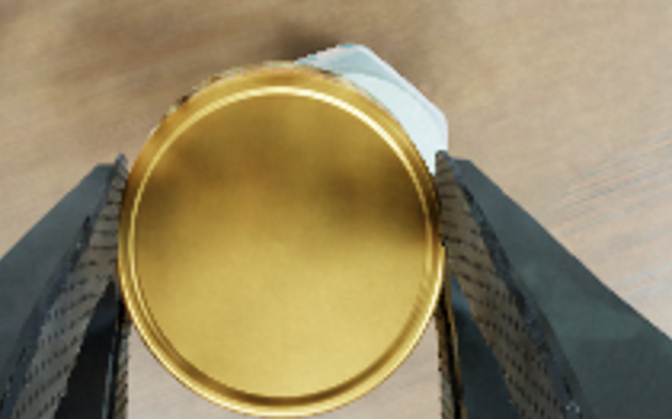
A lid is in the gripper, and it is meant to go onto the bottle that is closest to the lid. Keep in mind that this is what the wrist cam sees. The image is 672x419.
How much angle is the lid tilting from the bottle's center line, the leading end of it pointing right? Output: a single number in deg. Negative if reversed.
-1

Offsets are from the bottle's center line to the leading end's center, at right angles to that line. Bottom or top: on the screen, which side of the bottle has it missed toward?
top

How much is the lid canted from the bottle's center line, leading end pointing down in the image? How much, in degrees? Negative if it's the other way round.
0

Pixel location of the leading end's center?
(279, 216)

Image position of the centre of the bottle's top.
(352, 172)

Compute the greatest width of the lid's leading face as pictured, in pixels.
318

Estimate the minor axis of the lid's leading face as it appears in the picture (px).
305

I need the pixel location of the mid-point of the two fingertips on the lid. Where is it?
(282, 200)

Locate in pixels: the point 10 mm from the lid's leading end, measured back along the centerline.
(280, 239)

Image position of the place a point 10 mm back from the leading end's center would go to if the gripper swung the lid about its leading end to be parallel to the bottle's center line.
(279, 238)

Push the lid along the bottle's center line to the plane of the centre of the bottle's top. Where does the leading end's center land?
(280, 165)

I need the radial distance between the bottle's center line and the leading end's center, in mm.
13
